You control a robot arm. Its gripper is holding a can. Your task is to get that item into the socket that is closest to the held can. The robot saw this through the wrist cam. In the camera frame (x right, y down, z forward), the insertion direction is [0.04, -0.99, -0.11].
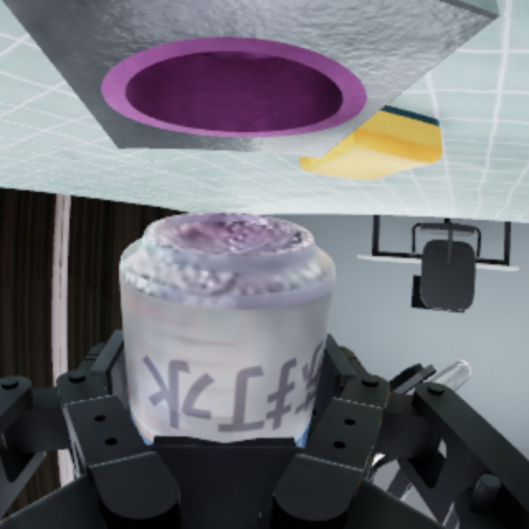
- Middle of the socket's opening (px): [233, 100]
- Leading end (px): [229, 229]
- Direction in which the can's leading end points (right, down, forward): [0.02, -0.91, -0.42]
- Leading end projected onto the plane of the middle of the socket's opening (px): [233, 96]
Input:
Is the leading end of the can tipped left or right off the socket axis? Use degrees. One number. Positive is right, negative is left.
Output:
0
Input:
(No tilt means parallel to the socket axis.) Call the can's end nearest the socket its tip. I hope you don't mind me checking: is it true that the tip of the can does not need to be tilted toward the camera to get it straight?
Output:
Yes
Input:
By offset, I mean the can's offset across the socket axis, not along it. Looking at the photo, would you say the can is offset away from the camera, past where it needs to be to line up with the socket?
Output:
No
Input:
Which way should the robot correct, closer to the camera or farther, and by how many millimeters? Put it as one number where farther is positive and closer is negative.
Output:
+3.7 mm
